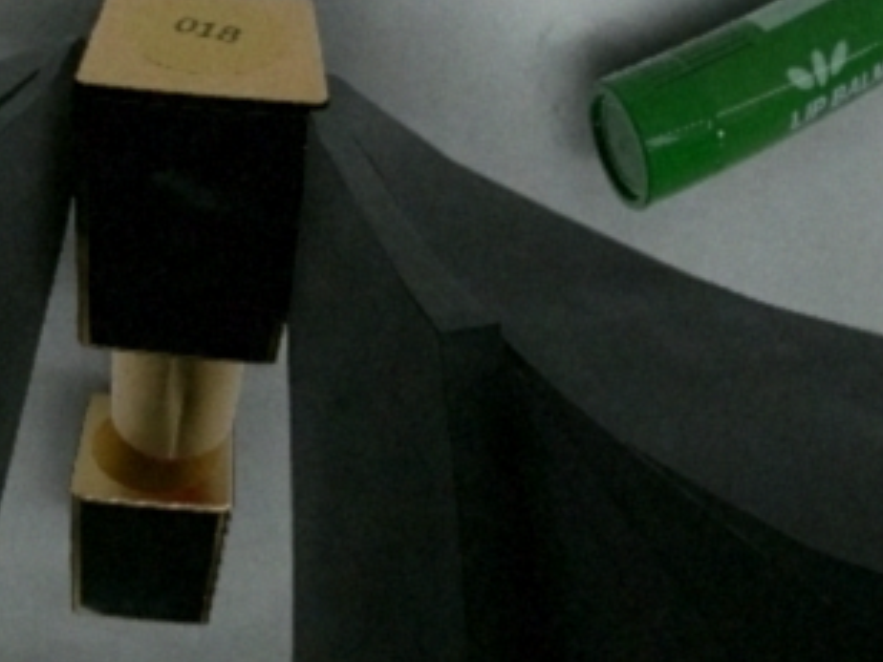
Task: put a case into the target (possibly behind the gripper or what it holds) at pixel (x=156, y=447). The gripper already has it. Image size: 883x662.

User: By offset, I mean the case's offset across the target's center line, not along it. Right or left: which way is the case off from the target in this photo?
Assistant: It's off to the right.
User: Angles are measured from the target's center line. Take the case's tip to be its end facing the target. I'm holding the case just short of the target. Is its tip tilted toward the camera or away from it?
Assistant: Away from the camera.
